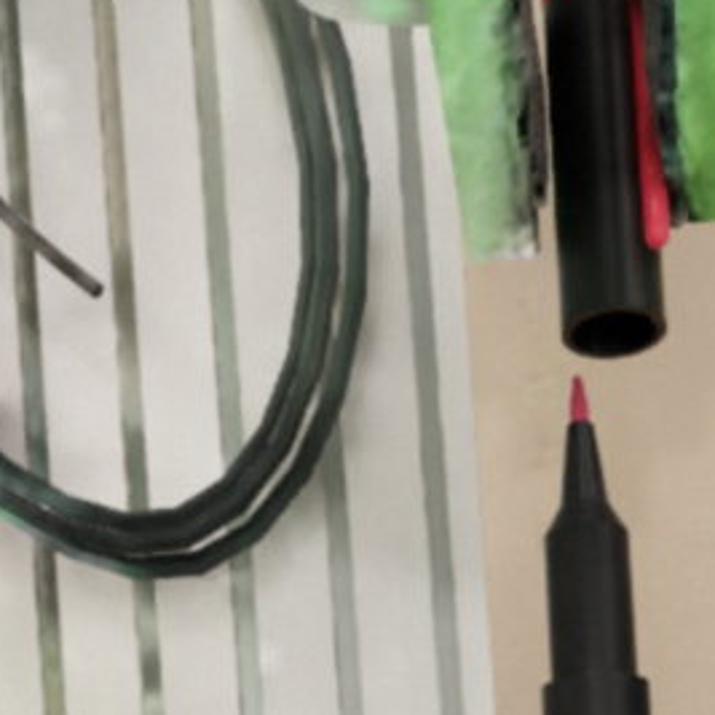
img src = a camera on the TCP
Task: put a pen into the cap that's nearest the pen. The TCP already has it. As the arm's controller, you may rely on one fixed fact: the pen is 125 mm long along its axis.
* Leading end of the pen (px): [577, 375]
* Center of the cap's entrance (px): [614, 333]
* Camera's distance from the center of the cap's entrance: 17.6 cm
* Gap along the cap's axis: 0.58 cm
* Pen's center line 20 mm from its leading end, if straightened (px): [590, 575]
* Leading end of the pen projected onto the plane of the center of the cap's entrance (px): [573, 317]
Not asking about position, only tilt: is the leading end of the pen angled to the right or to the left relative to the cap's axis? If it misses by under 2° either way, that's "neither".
neither
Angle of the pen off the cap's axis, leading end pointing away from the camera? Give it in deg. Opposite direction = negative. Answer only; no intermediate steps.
-1
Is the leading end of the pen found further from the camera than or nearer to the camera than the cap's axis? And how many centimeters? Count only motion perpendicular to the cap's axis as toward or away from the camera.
0.39 cm nearer
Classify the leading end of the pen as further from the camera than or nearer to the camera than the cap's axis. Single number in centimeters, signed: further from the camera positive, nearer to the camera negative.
-0.39
